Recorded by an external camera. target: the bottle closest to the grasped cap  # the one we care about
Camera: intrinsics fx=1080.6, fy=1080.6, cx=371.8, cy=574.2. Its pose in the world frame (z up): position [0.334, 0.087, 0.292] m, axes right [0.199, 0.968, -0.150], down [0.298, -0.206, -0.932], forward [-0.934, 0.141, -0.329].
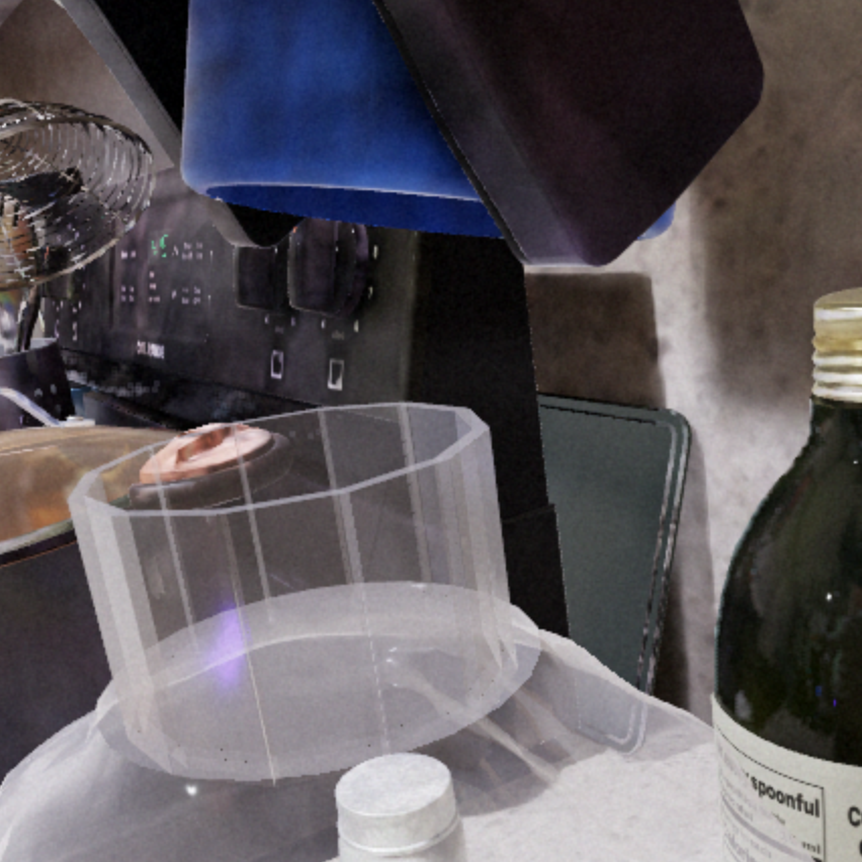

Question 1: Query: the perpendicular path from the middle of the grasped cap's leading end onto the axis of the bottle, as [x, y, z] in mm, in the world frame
[4.0, -16.5, 0.0]
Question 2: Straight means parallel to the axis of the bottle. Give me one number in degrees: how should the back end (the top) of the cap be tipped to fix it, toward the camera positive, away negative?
+5°
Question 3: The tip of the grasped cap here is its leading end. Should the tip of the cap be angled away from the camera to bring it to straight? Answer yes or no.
yes
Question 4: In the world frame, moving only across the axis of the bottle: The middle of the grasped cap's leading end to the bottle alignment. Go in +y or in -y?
-y
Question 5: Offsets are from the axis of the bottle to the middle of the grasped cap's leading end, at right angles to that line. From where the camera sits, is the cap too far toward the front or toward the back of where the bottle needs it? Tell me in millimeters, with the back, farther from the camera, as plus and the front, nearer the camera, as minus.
+6.6 mm
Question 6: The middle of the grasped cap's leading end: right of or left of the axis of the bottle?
right
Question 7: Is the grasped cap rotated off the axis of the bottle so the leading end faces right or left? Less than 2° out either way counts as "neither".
left
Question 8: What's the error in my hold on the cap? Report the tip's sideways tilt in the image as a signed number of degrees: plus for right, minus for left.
-14°
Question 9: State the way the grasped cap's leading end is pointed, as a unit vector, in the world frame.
[0.04, -0.26, -0.96]
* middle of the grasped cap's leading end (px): (423, 216)
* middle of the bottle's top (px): (279, 451)
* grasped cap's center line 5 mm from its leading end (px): (430, 155)
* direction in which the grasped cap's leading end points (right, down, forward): [-0.10, 0.96, 0.24]
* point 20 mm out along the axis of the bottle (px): (234, 211)
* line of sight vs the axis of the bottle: 78°
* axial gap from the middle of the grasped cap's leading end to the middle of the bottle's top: 0.0171 m
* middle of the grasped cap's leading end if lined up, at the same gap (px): (241, 248)
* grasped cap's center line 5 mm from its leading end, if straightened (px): (416, 155)
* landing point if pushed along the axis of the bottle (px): (448, 409)
